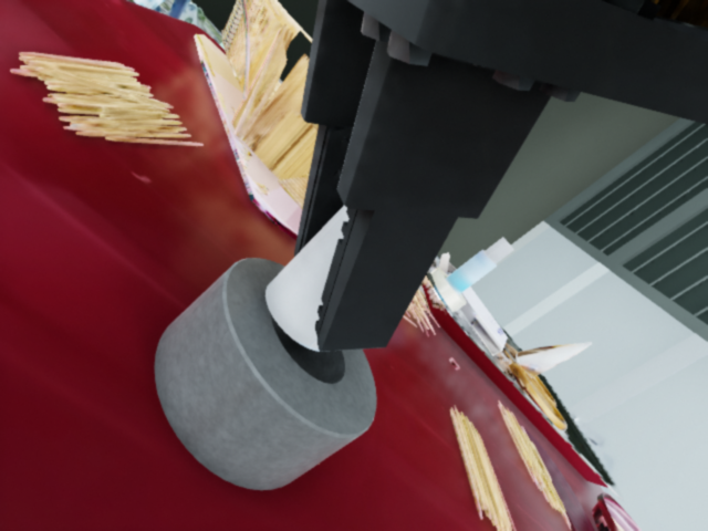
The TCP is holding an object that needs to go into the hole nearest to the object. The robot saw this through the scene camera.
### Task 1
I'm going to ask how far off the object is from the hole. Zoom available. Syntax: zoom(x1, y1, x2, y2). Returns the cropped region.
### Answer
zoom(180, 210, 390, 420)
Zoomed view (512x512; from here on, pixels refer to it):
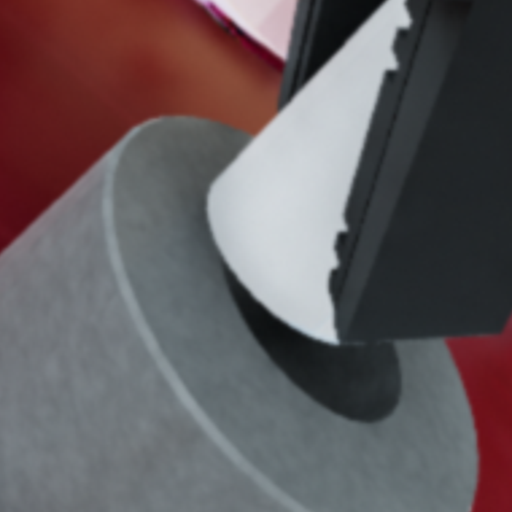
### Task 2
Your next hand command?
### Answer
Swing the object's back end 4 degrees toward the bottom of the picture and 5 degrees further from the camera, pivoting on its leading end. Shift the object 5.7 mm toward the bottom of the picture and 1.6 mm nearer to the camera. Then push it straight in.
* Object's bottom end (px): (297, 252)
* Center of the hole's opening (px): (315, 308)
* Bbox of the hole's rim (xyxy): [220, 206, 401, 422]
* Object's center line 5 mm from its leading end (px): (327, 222)
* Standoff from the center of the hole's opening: 1.6 mm
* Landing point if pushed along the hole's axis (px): (286, 261)
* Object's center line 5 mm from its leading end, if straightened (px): (331, 224)
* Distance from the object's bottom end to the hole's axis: 5.9 mm
